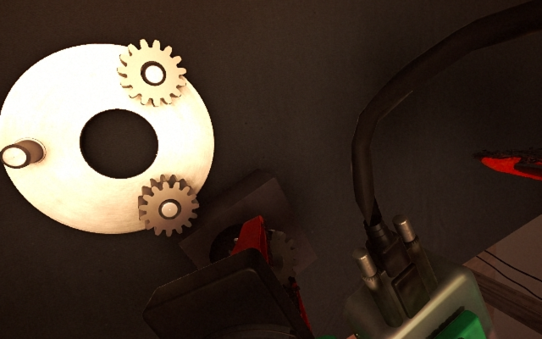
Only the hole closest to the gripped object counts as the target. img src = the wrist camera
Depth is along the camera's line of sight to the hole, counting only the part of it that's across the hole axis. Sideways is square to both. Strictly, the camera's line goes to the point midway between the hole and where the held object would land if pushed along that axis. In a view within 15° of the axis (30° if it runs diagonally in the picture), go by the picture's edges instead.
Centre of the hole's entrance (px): [237, 250]
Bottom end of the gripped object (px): [253, 256]
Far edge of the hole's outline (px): [252, 269]
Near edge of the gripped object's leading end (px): [237, 235]
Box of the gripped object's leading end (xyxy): [227, 226, 277, 287]
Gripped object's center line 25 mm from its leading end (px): [274, 264]
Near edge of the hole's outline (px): [222, 230]
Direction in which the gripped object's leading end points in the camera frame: [-0.58, 0.05, 0.82]
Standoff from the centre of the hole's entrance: 29.2 mm
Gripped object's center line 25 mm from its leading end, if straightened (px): [267, 274]
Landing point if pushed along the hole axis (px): [240, 239]
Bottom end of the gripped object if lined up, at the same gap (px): [250, 268]
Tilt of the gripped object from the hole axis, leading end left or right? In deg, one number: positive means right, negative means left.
-16
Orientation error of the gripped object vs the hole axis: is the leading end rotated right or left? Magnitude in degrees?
Left, 16°
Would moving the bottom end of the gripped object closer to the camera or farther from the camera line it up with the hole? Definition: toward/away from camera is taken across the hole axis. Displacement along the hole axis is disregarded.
Farther
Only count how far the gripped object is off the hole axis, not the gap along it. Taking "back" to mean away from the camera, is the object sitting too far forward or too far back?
too far forward
